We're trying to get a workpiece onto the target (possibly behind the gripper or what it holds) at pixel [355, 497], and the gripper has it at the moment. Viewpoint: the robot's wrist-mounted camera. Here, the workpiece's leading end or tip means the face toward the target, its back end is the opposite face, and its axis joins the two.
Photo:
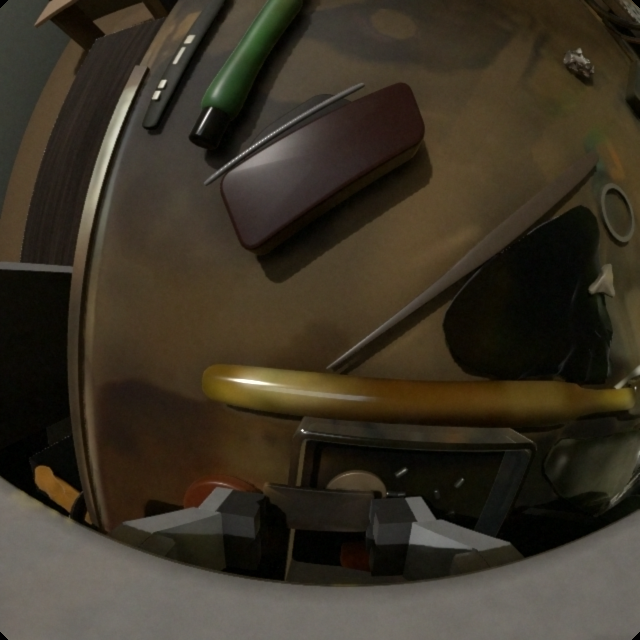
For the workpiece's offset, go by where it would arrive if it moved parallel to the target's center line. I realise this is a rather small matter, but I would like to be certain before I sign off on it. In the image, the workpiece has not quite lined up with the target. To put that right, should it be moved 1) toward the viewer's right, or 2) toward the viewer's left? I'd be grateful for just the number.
1
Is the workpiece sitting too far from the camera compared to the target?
No
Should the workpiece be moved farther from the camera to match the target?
Yes
